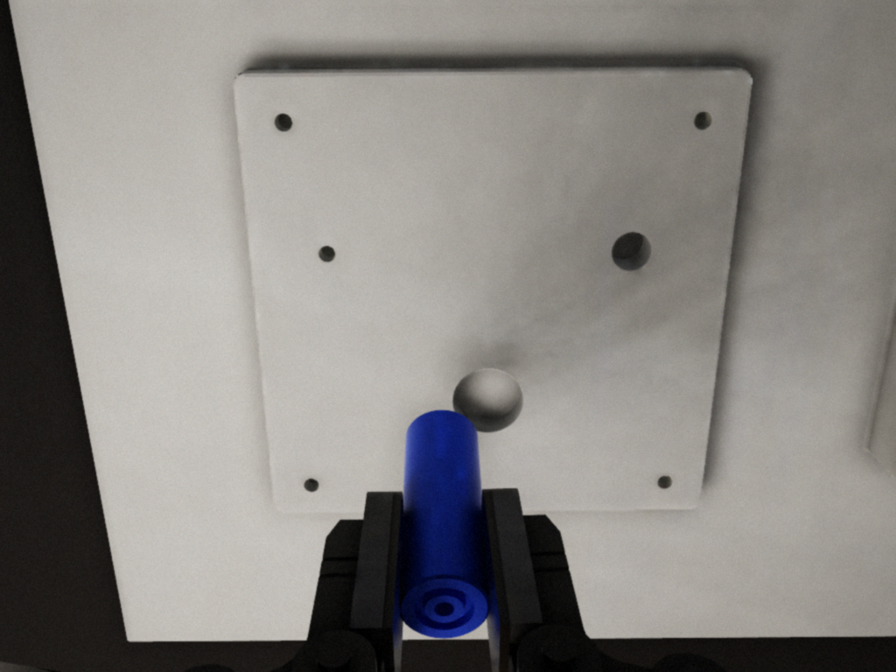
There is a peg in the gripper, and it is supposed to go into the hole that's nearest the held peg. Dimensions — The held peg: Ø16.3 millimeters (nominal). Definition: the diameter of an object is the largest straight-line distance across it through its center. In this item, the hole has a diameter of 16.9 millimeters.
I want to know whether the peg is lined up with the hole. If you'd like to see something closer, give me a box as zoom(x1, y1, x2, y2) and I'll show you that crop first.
zoom(230, 242, 660, 672)
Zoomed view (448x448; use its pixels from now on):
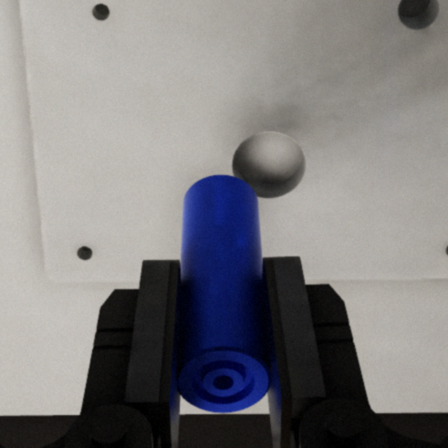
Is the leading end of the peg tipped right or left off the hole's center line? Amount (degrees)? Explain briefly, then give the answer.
Leading end at [220, 203]
30 mm back along its center line: [222, 303]
If it were straight, that would be at [220, 282]
The difference has a component of 0.7 px right
At about 5.38 px/mm, that's 0.7 / 5.38 = 0.1 mm
Its back end leans asin(0.1 / 30) = 0° that way
Answer: 0°
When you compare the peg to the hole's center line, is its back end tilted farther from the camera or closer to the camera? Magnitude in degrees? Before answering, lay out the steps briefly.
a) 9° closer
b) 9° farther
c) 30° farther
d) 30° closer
If it were straight, the peg would be seen about 29° from end-on
It's seen about 38° from end-on
Its back end leans 38 - 29 = 9° farther from the camera, so its leading end points closer to the camera
Answer: b
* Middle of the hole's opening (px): [269, 165]
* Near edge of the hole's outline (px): [267, 131]
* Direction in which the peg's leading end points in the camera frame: [-0.02, -0.52, 0.86]
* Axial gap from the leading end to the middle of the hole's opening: 17.7 mm
